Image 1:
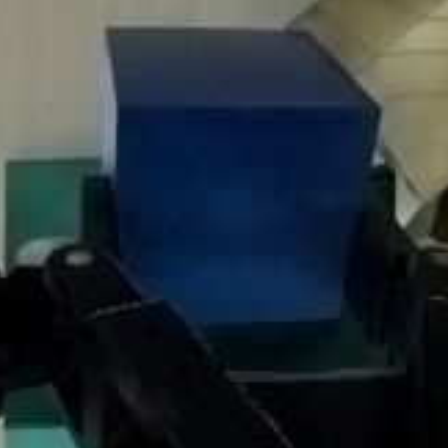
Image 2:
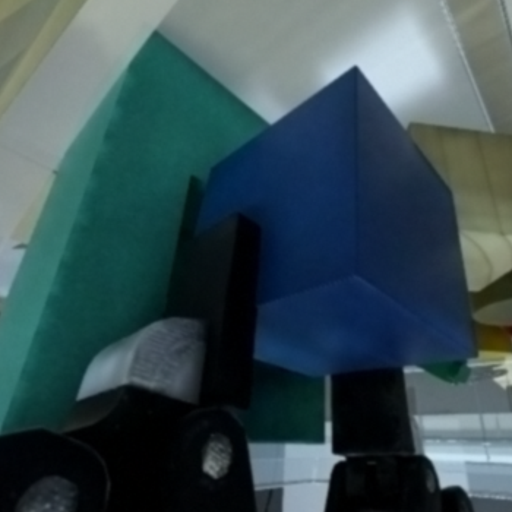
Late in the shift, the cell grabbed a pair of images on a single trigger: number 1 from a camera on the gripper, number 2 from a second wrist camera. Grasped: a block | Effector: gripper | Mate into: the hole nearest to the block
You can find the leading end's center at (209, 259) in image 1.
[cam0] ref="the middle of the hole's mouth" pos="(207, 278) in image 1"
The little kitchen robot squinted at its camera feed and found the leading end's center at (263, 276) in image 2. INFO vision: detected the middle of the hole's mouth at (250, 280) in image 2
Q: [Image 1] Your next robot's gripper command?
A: Turn the block 3.8° counterclockwise, as seen from its back end. Then push it straight in.
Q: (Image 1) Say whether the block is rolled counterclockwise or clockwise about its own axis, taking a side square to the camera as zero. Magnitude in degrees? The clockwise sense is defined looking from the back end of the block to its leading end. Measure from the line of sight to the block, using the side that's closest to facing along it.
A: counterclockwise, 12.9°
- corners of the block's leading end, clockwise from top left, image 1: (101, 208), (285, 206), (338, 319), (110, 327)
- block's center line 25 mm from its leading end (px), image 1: (219, 170)
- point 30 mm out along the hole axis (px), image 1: (218, 174)
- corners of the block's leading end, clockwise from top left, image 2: (210, 167), (320, 243), (312, 377), (168, 332)
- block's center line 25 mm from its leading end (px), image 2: (327, 253)
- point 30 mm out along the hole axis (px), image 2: (323, 252)
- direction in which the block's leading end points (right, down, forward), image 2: [-0.76, 0.27, 0.60]
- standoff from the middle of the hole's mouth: 0.006 m
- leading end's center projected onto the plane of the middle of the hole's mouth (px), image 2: (250, 281)
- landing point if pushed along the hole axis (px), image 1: (207, 279)
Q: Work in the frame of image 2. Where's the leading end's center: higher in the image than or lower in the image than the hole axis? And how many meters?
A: 0.000 m
